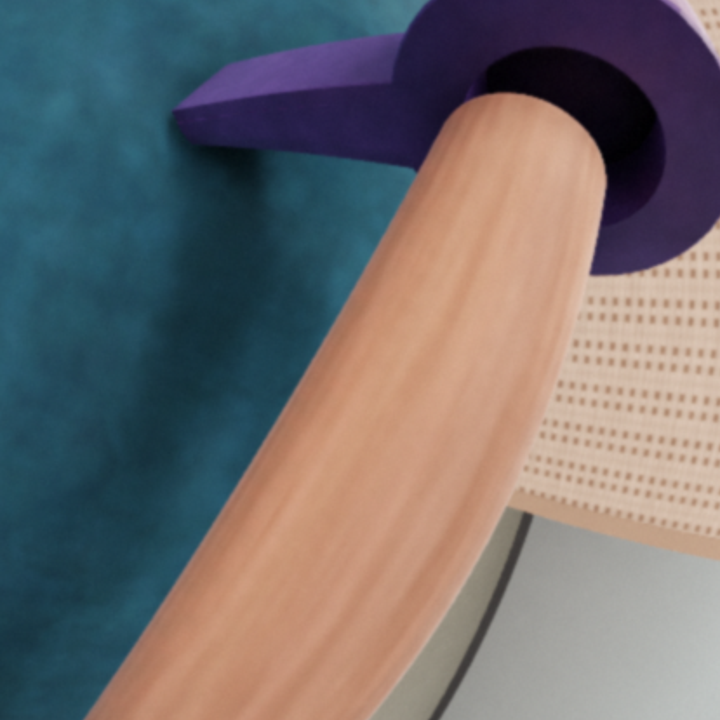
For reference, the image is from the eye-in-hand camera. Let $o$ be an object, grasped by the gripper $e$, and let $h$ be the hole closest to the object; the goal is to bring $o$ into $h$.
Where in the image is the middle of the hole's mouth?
(561, 148)
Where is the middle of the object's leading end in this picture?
(524, 157)
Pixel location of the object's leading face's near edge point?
(537, 91)
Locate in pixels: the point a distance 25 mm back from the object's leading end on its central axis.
(470, 300)
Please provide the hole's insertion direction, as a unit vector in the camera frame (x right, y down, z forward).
[0.52, -0.78, 0.36]
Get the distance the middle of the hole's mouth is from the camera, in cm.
6.6 cm
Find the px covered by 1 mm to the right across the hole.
7.0
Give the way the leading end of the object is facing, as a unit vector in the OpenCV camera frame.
[0.51, -0.82, 0.26]
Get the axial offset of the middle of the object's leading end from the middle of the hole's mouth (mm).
1.1
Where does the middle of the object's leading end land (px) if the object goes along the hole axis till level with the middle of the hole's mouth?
(525, 153)
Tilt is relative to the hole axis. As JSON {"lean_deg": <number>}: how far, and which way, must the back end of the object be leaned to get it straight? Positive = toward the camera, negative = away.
{"lean_deg": 6.3}
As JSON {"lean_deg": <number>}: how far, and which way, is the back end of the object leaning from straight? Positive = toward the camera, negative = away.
{"lean_deg": -6.3}
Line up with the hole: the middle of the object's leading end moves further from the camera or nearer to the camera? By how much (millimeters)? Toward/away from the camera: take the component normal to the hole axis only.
2.9 mm nearer
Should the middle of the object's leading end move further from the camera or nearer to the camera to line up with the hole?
Nearer
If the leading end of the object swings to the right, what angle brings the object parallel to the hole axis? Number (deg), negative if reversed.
-0.8
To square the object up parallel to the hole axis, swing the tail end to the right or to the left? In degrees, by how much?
0.8° right
